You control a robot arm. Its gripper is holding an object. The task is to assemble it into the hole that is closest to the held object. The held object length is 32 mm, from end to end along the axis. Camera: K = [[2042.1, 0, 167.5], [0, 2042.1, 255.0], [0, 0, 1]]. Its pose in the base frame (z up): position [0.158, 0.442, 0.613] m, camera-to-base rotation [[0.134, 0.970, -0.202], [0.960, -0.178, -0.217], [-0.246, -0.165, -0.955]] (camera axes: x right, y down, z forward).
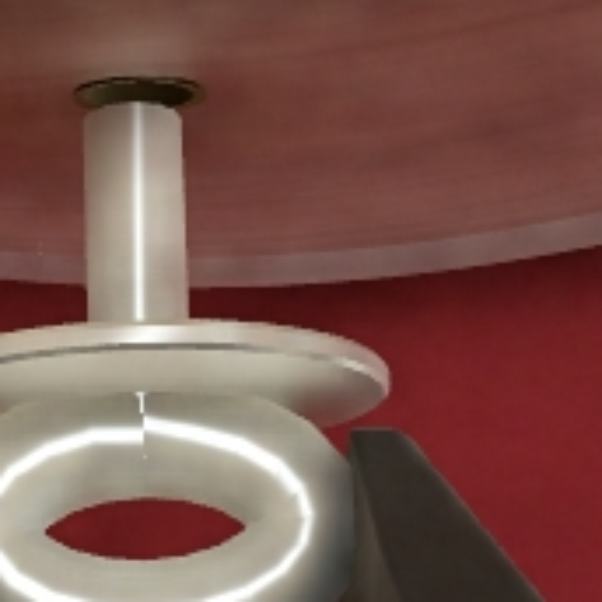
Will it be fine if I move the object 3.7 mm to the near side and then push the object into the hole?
Not yet. That move goes the wrong way. Tilt the object's tail end 6 deg to the far side, pivoting on its leading end. Move the object 3.7 mm to the far side. Then guide it straight in.
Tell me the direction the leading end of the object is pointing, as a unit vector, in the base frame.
[-0.99, 0.08, -0.10]
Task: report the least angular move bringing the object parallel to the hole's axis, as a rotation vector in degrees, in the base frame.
[1, 6, -2]
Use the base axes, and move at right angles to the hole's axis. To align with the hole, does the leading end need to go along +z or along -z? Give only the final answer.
-z
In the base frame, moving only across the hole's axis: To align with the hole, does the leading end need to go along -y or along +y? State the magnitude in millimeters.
0.5 mm -y
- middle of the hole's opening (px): [139, 98]
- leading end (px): [131, 119]
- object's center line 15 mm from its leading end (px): [140, 376]
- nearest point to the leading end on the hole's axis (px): [140, 134]
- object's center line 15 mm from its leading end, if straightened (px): [137, 381]
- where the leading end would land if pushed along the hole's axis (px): [131, 82]
